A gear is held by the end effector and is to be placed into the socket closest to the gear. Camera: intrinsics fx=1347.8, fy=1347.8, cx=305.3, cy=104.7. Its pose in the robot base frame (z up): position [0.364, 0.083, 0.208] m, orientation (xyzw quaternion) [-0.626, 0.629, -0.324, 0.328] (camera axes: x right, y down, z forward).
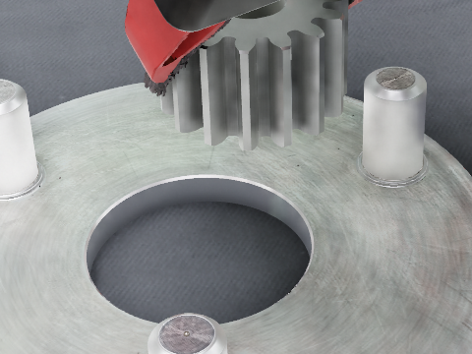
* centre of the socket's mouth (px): [199, 245]
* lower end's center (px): [253, 96]
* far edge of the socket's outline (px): [198, 175]
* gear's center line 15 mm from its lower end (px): [252, 40]
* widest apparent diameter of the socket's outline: 223 px
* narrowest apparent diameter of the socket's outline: 148 px
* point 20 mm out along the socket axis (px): [194, 175]
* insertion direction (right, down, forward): [0.01, 0.82, 0.58]
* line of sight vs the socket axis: 49°
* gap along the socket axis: 25.8 mm
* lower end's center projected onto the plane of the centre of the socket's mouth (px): [256, 185]
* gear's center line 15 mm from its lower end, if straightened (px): [251, 41]
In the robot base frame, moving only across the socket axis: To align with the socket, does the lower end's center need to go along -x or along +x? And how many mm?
21.5 mm -x
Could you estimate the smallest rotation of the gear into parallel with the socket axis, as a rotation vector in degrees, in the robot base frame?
[0, -1, 0]
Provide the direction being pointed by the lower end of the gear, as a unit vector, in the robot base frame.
[-0.01, 0.00, -1.00]
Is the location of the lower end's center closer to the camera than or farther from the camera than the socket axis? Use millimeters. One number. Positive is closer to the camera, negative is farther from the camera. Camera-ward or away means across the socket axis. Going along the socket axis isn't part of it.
-20.5
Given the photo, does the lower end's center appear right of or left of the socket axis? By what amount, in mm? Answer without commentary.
13.9 mm right
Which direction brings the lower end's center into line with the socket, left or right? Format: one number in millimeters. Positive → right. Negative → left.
-13.9
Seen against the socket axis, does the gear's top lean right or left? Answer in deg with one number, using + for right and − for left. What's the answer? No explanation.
0
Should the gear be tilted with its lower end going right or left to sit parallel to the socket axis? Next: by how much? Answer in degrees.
0°
